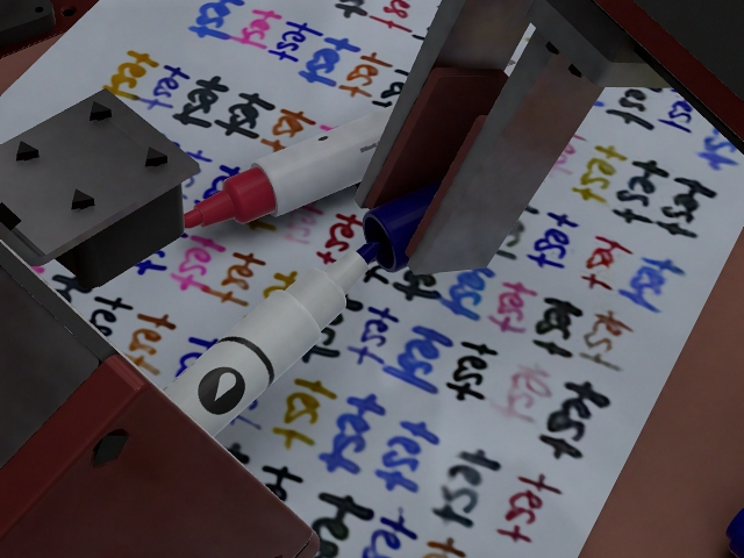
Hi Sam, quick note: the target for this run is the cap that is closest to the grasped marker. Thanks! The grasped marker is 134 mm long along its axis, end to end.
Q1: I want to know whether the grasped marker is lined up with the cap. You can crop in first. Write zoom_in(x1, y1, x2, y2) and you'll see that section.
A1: zoom_in(250, 180, 400, 330)
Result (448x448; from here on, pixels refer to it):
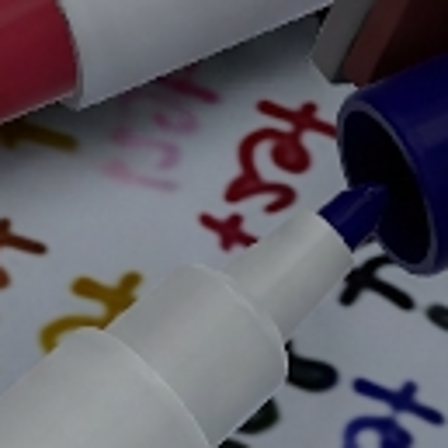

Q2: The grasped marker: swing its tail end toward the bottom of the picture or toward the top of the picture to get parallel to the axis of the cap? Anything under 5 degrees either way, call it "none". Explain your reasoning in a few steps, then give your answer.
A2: Leading end at (386, 186)
20 mm back along its center line: (209, 344)
If it were straight, that would be at (172, 281)
The difference has a component of 73.0 px toward the bottom of the picture
At about 12.56 px/mm, that's 73.0 / 12.56 = 5.8 mm
Its tail end leans asin(5.8 / 20) = 17° that way, so its leading end points toward the top of the picture
=> up
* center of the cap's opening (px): (385, 187)
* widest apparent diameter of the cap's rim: 167 px
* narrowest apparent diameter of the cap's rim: 61 px
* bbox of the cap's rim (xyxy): [342, 110, 429, 264]
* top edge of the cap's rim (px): (351, 111)
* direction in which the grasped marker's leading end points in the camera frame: [0.71, -0.64, 0.31]

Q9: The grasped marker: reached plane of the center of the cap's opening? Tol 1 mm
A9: yes
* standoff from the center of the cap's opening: 0.3 mm
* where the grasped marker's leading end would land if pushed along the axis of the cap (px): (389, 184)
